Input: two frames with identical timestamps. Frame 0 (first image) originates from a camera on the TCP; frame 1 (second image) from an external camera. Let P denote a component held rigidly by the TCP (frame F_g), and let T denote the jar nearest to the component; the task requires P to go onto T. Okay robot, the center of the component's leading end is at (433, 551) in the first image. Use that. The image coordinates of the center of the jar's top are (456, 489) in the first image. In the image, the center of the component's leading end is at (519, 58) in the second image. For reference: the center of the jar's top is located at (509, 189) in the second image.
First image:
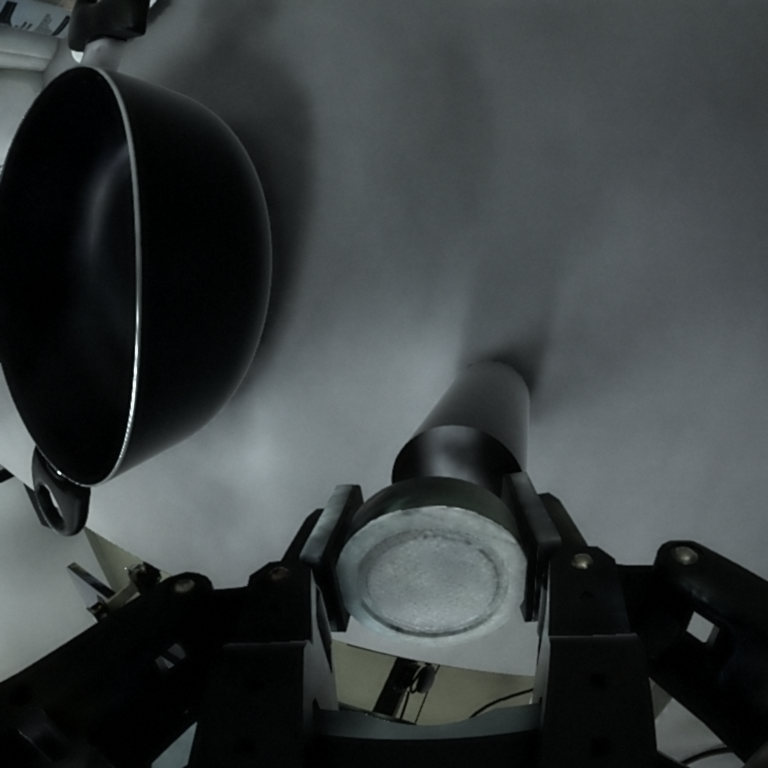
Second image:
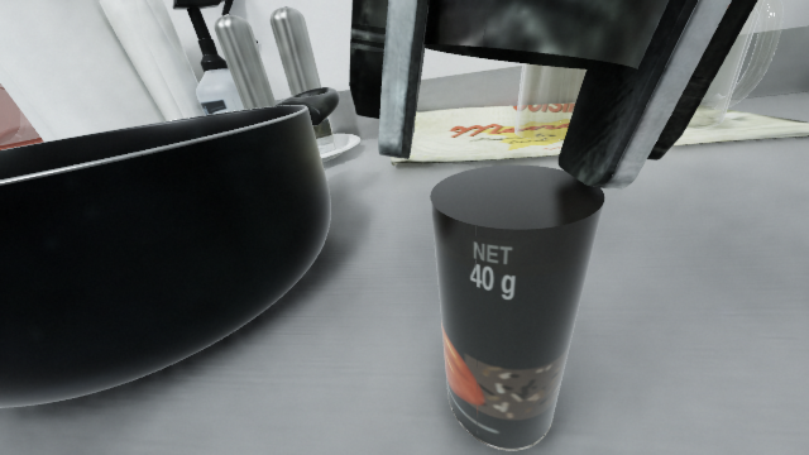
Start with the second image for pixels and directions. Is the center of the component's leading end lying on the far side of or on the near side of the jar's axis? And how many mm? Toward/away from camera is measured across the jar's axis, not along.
0.5 mm to the near side
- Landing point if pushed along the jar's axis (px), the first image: (457, 491)
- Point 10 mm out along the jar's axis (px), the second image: (511, 150)
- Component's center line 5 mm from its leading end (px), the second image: (527, 28)
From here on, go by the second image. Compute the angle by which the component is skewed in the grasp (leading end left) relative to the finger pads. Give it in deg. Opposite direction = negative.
-1
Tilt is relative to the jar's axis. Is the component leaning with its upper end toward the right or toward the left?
Its upper end is leaning toward the right.
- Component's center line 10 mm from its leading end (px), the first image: (432, 580)
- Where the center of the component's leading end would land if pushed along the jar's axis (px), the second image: (511, 190)
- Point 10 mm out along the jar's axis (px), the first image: (449, 507)
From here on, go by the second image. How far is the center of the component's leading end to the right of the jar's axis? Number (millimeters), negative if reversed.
0.4
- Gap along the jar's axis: 28.8 mm
